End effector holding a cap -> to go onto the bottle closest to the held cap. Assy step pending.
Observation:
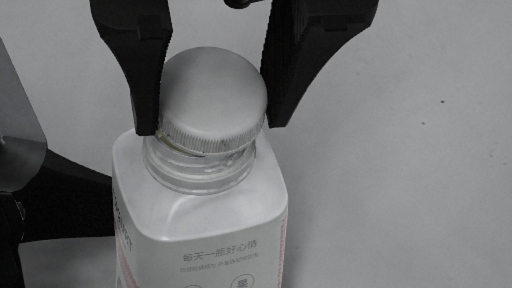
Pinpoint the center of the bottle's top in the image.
(199, 120)

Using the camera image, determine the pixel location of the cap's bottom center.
(207, 109)

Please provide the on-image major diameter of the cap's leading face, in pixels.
115

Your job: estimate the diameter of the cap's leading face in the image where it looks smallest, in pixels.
93

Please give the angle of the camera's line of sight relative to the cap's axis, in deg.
36

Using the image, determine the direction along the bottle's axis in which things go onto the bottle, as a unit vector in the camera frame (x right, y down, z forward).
[-0.03, 0.68, 0.73]

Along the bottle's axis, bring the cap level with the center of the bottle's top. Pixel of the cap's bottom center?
(207, 120)

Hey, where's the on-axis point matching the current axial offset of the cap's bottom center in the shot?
(199, 108)

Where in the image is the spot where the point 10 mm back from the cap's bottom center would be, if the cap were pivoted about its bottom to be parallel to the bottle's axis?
(208, 88)

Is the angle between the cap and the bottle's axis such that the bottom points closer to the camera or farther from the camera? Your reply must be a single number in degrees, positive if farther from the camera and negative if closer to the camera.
9

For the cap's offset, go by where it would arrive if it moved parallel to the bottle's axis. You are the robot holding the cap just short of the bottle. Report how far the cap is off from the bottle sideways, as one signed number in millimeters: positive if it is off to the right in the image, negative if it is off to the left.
+3 mm

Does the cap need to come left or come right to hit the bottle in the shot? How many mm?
Left, 3 mm
